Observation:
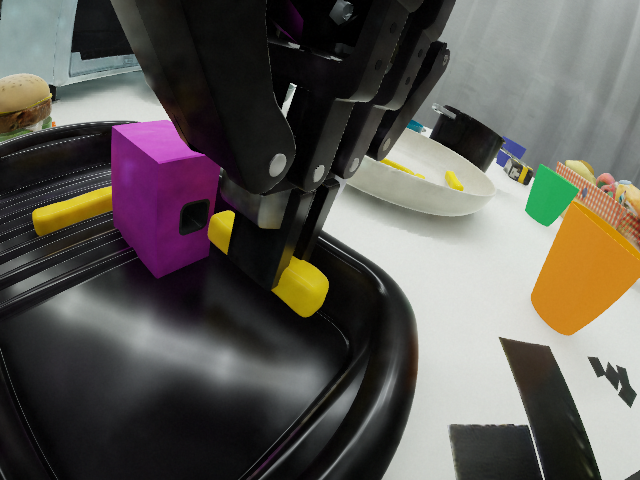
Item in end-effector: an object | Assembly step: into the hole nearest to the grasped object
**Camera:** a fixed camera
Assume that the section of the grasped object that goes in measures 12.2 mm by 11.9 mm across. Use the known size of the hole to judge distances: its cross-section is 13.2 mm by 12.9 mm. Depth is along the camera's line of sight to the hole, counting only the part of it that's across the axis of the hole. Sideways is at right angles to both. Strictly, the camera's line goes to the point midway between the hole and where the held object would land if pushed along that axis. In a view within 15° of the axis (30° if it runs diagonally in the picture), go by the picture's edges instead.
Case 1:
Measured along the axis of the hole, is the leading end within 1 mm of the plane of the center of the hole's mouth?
no
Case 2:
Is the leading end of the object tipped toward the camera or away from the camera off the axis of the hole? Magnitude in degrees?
0 deg
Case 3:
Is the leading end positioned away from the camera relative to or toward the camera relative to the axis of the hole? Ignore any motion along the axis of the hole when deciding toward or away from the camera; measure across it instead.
away
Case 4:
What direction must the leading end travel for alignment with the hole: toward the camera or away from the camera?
toward
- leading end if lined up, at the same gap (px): x=208, y=228
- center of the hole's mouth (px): x=194, y=217
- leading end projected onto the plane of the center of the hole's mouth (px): x=201, y=210
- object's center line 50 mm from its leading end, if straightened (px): x=313, y=294
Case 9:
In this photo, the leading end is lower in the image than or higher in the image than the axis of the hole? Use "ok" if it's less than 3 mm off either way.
higher
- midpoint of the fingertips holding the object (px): x=266, y=263
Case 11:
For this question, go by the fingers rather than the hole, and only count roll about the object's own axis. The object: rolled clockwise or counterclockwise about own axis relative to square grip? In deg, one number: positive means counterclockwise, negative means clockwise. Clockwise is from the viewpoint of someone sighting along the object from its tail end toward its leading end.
-2
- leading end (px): x=216, y=221
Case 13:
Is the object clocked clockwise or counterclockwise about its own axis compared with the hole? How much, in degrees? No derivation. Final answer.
clockwise, 2 deg
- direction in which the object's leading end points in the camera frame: [-0.79, -0.51, 0.34]
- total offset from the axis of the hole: 4 mm
